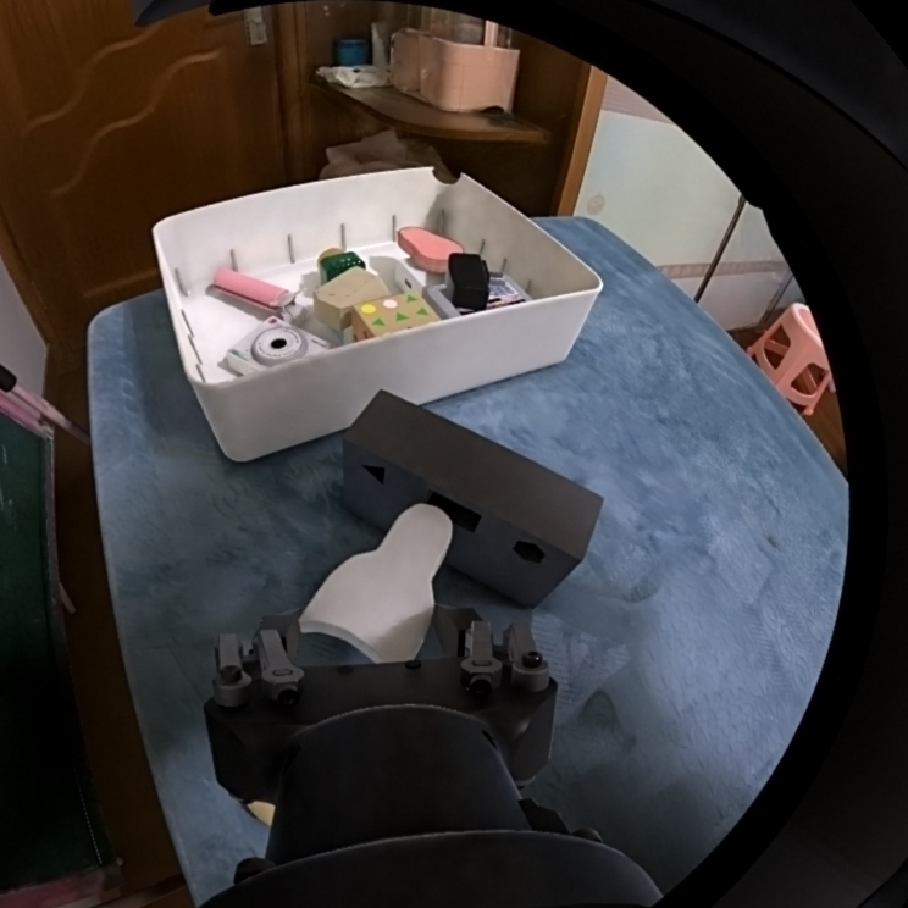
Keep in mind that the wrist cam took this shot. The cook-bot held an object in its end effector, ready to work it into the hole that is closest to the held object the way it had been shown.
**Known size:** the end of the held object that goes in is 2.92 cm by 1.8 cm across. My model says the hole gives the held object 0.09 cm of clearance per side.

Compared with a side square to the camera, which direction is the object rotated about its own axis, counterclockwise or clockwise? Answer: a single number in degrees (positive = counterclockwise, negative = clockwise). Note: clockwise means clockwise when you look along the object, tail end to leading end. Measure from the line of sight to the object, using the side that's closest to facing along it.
8.7

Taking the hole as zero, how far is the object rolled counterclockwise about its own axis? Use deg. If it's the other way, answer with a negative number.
1.2

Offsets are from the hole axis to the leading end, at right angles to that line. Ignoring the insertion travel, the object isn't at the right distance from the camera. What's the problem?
It's too far from the camera.

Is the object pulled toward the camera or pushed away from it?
pushed
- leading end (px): (435, 515)
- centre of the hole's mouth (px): (451, 511)
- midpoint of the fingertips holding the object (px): (366, 611)
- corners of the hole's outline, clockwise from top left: (428, 488), (482, 515), (473, 533), (423, 507)
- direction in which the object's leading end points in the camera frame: [0.55, -0.70, 0.45]
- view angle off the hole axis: 59.2°
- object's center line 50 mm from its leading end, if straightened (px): (388, 592)
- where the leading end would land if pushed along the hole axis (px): (440, 507)
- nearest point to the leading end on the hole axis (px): (447, 519)
